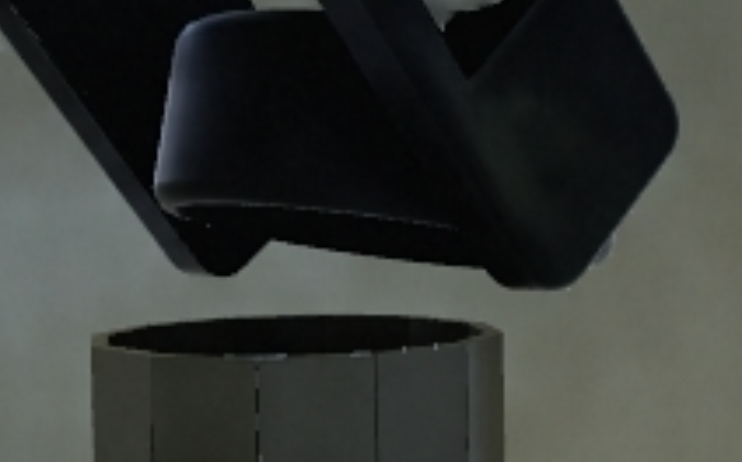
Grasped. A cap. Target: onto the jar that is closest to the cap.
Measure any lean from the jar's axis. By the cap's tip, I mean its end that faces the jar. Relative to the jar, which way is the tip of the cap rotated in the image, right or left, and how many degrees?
Left, 9 degrees
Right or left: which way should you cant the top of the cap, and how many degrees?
Left, 9 degrees
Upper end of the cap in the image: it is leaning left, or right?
right
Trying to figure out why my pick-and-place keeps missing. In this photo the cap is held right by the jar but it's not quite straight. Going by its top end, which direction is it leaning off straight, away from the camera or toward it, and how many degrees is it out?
Away from the camera, 9°
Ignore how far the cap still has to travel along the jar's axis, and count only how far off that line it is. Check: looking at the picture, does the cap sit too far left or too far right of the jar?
Too far right
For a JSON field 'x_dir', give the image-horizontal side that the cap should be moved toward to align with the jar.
left
